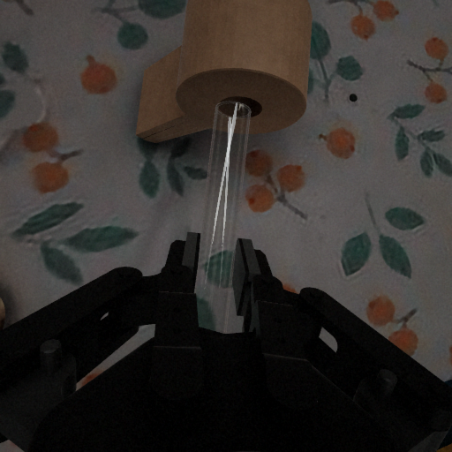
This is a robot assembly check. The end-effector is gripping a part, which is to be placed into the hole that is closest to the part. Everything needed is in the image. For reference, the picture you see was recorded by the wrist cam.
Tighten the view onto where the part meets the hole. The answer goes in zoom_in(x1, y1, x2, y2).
zoom_in(110, 40, 310, 240)
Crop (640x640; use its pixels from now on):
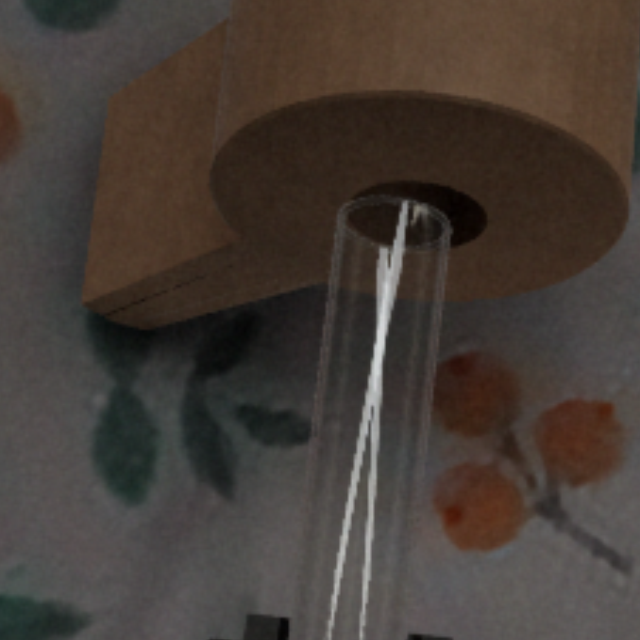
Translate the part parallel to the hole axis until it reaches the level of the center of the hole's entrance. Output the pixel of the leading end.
(395, 215)
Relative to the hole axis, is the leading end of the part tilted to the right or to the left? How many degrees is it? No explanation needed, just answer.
Right, 1°
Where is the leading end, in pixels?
(394, 222)
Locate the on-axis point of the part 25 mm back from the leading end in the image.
(377, 363)
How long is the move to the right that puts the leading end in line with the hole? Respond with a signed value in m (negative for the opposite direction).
0.0037
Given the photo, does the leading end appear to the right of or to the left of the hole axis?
Left
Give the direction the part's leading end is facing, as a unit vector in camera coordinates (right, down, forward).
[0.11, -0.99, 0.11]
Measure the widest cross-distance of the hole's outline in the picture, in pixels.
141 px
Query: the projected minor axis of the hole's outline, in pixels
68 px
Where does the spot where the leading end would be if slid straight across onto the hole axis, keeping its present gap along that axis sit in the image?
(416, 224)
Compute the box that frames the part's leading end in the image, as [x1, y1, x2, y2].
[336, 194, 452, 247]
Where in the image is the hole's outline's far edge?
(413, 249)
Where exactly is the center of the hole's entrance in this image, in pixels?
(416, 217)
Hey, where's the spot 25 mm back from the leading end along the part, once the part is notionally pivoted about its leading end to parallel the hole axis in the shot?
(380, 362)
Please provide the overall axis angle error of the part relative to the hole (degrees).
2°
